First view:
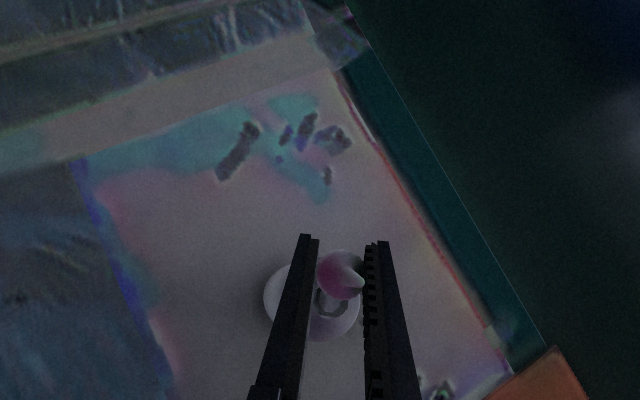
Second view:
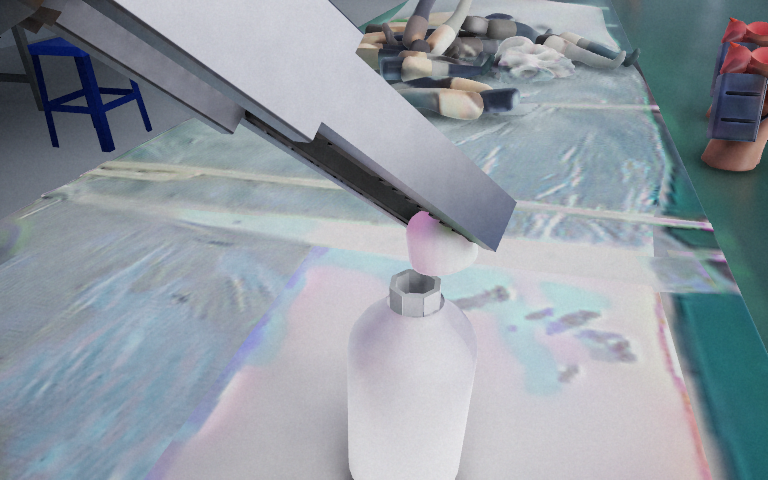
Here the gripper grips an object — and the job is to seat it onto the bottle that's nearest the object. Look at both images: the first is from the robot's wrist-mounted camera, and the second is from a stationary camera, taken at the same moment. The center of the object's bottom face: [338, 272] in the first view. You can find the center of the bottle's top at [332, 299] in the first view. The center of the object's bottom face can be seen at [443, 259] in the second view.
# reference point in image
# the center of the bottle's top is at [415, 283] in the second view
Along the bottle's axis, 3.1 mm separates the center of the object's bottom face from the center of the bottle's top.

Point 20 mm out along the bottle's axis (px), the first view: [346, 298]
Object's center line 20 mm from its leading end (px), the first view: [347, 277]
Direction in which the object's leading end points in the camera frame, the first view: [-0.10, 0.14, 0.99]
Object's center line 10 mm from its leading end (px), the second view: [438, 224]
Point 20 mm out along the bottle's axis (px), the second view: [415, 207]
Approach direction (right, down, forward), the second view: [0.02, 0.87, 0.50]
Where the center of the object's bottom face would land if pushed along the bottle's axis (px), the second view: [443, 270]
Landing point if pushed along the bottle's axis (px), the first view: [336, 273]
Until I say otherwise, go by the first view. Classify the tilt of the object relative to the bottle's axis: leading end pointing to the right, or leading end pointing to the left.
Right
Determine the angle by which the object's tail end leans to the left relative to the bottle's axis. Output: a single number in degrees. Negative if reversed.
4.6
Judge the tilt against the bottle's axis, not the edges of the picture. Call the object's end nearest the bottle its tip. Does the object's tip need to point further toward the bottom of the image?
Yes
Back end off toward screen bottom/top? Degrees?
Toward screen bottom, 7.7°
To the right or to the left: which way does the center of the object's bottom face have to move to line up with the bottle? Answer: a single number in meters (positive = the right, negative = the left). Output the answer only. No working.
-0.002
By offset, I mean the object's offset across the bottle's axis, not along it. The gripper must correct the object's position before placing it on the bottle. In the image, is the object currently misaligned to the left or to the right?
To the right
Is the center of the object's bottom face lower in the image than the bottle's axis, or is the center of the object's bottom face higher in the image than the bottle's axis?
Higher
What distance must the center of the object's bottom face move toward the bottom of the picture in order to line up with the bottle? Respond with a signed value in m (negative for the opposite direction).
0.009
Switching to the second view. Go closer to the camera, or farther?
Closer.
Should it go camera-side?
Yes.
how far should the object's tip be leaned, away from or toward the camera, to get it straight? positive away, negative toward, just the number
-3.2°
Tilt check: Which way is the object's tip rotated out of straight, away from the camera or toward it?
The tip is rotated 3.2° away from the camera.
